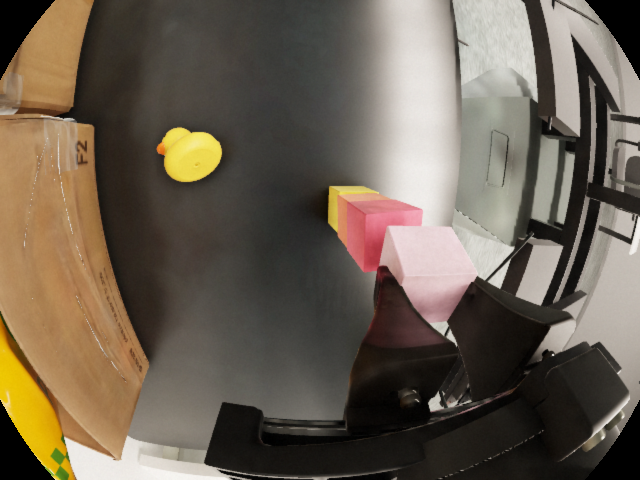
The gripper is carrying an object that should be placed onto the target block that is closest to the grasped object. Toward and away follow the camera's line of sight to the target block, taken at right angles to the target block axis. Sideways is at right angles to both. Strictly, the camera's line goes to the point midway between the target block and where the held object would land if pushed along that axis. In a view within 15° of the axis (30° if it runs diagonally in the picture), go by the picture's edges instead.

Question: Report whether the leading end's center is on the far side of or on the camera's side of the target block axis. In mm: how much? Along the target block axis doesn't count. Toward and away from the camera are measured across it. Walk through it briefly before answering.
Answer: Leading end at (412, 252), target block at (394, 241)
Gap along the axis ≈ 14.2 mm
Pushed straight on, it lands at (400, 243)
Its miss has a component of 5.8 px away from the camera
Scale that way ≈ 1.41 px/mm
Offset = 5.8 / 1.41 = 4.1 mm
=> 4.1 mm to the far side
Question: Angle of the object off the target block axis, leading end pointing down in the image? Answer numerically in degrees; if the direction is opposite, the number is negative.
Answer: -22
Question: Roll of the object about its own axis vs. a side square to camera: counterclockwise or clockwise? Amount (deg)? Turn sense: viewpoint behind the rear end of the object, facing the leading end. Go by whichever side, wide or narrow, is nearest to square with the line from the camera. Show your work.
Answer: Across its leading end, its midline runs from (381, 252) to (441, 252)
Square to the camera, that would run from (382, 264) to (442, 239)
So it's rolled about 30° clockwise
=> 30 degrees clockwise
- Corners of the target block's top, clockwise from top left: (365, 212), (424, 209), (417, 265), (362, 273)
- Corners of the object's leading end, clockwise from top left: (386, 224), (451, 226), (432, 274), (376, 276)
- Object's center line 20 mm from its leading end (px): (423, 280)
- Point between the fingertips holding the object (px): (415, 278)
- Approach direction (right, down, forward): [-0.19, -0.33, 0.92]
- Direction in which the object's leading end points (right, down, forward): [0.02, -0.62, 0.79]
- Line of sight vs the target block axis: 35 degrees
